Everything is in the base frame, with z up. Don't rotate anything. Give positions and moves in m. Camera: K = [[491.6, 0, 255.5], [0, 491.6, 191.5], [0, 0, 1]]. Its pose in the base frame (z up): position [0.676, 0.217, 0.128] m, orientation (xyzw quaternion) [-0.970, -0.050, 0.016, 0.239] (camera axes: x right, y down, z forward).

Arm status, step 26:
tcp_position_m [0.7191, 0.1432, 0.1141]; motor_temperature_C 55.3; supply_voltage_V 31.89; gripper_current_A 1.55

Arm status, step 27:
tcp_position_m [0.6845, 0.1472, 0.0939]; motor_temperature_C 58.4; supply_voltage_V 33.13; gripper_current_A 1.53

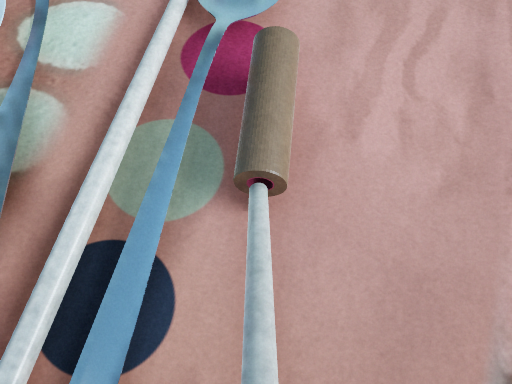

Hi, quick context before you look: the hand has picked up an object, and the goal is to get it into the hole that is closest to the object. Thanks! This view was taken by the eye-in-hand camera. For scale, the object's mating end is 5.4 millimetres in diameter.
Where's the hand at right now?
[0.6845, 0.1472, 0.0939]

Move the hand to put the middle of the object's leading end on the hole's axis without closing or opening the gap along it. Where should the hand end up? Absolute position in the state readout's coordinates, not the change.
[0.6848, 0.1472, 0.0919]

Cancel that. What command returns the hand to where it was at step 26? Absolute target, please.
[0.7191, 0.1432, 0.1141]
